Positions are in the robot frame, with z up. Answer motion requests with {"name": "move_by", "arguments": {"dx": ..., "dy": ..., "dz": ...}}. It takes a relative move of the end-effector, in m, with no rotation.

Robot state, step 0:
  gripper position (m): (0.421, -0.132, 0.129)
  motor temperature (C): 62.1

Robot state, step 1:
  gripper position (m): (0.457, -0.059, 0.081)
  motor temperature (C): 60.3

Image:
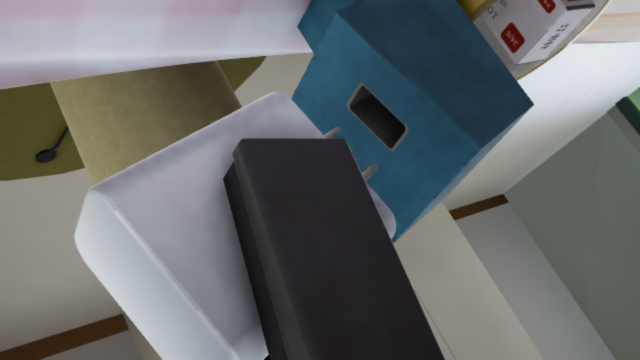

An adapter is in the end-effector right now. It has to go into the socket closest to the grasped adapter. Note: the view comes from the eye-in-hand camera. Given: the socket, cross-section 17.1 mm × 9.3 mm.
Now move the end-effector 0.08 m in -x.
{"name": "move_by", "arguments": {"dx": -0.080, "dy": 0.000, "dz": 0.000}}
